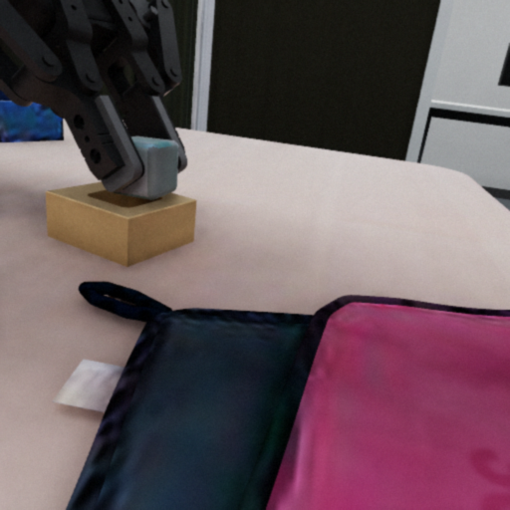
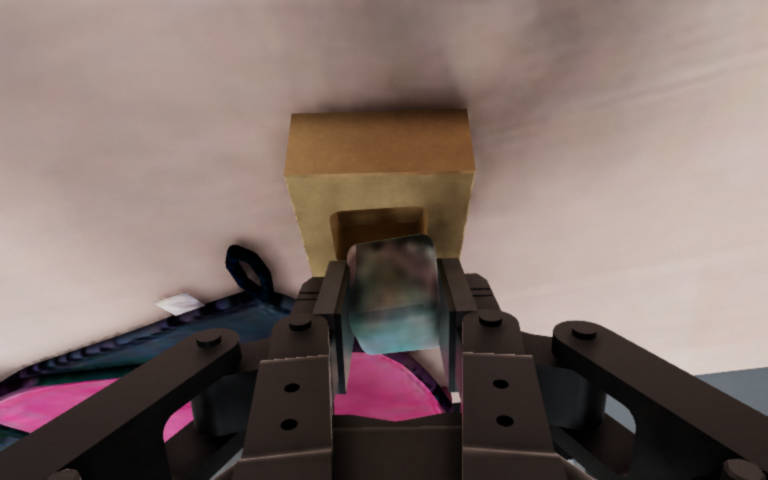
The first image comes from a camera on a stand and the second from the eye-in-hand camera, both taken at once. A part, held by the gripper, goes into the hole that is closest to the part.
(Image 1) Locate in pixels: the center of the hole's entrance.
(125,196)

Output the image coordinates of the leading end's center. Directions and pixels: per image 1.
(144,192)

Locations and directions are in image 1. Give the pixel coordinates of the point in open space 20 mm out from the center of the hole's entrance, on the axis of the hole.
(126,155)

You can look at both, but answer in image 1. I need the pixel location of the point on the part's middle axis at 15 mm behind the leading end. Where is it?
(143,162)

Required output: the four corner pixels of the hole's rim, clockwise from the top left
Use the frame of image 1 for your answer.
(81,194), (123,186), (167,198), (127,208)

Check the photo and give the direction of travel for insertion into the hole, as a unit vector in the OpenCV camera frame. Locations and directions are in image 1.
[-0.12, 0.93, 0.36]

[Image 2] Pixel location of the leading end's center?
(395,259)

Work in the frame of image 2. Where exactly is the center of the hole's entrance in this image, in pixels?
(379,237)

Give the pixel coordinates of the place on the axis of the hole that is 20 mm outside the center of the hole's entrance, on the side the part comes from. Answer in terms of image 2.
(380,297)

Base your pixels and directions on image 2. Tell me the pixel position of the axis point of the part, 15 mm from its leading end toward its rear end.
(396,302)

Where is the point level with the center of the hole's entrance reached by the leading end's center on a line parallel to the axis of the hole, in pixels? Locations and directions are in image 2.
(394,251)

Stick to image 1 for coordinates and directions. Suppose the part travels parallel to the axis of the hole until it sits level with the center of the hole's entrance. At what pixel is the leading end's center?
(144,198)

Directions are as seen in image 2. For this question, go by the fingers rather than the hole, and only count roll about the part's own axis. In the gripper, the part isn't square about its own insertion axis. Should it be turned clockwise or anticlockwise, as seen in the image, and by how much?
clockwise, 9°

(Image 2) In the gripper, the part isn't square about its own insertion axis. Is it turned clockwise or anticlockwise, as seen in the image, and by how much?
anticlockwise, 9°

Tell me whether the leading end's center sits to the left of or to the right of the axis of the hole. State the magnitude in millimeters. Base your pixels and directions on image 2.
5 mm right

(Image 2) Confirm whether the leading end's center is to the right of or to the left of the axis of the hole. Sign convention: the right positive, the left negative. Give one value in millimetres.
5

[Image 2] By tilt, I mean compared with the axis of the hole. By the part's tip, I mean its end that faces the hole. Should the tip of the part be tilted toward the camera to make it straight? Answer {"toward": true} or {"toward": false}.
{"toward": true}

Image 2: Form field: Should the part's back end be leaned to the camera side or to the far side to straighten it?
The back end should be leaned 3° to the far side.

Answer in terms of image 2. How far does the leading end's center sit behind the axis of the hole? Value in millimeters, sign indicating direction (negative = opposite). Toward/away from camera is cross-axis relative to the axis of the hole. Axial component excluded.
8

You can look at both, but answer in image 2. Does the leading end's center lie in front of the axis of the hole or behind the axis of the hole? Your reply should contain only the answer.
Behind

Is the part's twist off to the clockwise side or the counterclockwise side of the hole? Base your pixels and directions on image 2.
counterclockwise

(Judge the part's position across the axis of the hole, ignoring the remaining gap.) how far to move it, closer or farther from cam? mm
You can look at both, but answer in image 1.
farther, 2 mm

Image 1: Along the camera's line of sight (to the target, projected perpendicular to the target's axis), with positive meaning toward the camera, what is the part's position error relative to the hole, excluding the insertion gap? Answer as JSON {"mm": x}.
{"mm": 2}
